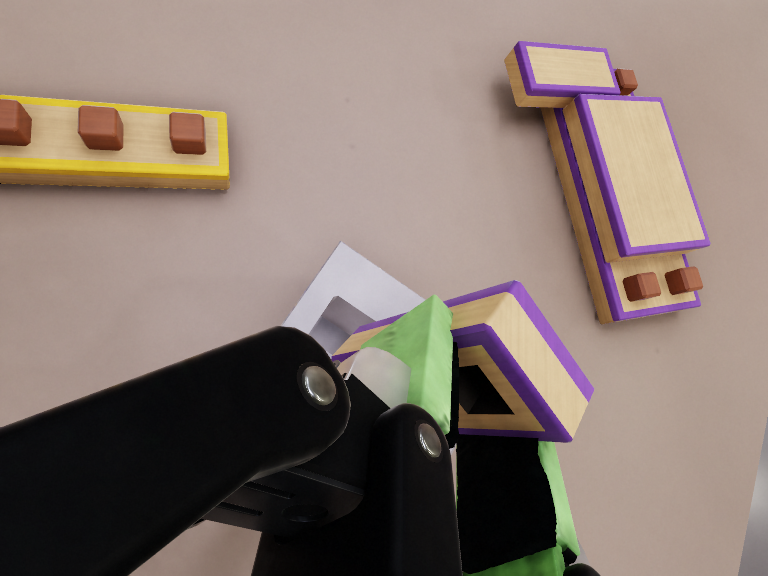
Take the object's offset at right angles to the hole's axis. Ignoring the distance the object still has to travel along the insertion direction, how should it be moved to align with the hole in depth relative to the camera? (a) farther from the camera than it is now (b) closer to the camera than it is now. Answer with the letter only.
a

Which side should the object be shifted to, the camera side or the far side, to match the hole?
The far side, 3.5 mm.

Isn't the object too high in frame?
No

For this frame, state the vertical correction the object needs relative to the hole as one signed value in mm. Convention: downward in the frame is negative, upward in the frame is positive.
+12.6 mm

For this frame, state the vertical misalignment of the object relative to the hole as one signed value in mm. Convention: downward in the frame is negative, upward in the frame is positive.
-12.6 mm

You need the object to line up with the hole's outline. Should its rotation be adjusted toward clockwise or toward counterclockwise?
It should be adjusted toward counterclockwise.

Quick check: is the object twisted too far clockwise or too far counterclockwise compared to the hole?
clockwise

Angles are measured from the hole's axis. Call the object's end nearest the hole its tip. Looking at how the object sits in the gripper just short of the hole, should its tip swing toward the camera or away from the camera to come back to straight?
Its tip should swing 15.8° away from the camera.

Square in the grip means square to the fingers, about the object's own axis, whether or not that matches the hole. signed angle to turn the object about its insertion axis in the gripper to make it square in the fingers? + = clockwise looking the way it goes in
-7.9°
